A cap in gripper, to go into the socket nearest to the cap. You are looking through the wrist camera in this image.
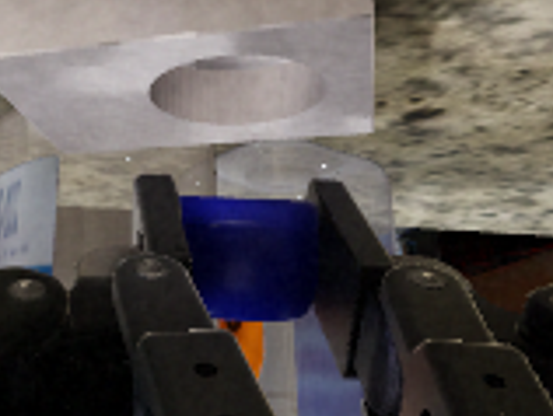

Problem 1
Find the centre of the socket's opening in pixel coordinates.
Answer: [236, 93]

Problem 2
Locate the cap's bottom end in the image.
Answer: [239, 197]

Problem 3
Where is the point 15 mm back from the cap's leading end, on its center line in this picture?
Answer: [238, 273]

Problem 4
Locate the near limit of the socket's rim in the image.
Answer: [235, 54]

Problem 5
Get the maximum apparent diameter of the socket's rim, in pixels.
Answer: 179

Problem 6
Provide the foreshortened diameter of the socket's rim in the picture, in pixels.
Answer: 70

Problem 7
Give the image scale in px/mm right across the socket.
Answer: 4.9

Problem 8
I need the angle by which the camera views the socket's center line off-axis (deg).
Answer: 67

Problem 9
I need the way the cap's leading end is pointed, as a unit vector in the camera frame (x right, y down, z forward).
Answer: [0.04, -0.99, 0.10]

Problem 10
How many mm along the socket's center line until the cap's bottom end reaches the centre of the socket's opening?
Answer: 22 mm

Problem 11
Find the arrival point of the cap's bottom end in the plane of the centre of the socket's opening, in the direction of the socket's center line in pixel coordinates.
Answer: [236, 96]

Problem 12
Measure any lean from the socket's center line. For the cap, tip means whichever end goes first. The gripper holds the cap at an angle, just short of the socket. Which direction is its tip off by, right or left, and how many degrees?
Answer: Right, 3 degrees

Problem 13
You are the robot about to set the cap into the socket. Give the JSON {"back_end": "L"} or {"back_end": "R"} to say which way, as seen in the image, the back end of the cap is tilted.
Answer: {"back_end": "L"}

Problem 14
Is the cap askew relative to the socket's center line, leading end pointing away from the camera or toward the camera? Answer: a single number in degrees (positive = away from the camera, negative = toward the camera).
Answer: -16
